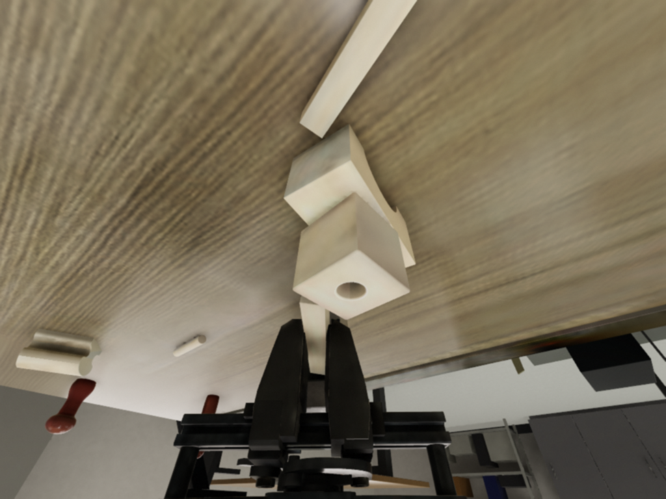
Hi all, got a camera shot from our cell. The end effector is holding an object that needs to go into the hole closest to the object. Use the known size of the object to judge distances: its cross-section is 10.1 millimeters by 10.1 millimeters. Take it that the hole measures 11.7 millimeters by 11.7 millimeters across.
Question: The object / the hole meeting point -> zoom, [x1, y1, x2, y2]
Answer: [270, 300, 370, 400]
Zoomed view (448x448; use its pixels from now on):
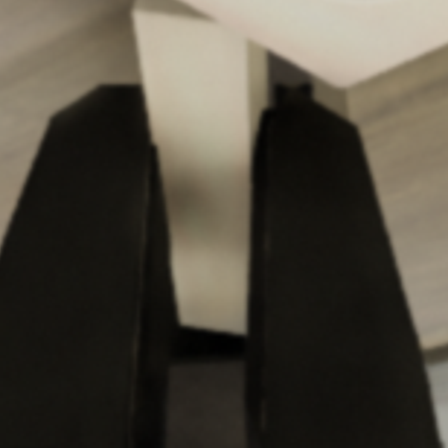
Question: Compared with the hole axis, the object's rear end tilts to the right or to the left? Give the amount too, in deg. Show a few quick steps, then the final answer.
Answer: Leading end at (225, 291)
50 mm back along its center line: (208, 84)
If it were straight, that would be at (92, 104)
The difference has a component of 111.9 px to the right
At about 9.67 px/mm, that's 111.9 / 9.67 = 11.6 mm
Its rear end leans asin(11.6 / 50) = 13° that way, so its leading end points to the left
=> 13 degrees right
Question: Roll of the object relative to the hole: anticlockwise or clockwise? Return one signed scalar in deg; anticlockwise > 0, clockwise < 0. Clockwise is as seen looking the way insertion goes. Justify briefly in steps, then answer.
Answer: Across its leading end, its midline runs from (187, 285) to (264, 297)
Matched to the hole, that would run from (186, 290) to (264, 292)
So it's rolled about 7° clockwise
=> -7
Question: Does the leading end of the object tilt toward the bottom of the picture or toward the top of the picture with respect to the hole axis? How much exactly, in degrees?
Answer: 2 degrees down
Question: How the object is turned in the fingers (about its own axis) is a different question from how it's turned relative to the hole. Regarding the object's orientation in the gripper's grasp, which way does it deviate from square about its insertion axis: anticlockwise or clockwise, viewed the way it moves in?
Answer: Clockwise
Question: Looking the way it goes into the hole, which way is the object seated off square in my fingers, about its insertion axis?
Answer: Clockwise
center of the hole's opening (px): (213, 308)
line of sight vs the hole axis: 26 degrees
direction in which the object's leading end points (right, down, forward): [0.00, 0.71, 0.70]
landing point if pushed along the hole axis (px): (233, 302)
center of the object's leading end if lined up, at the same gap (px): (205, 297)
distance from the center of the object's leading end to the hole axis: 2.8 mm
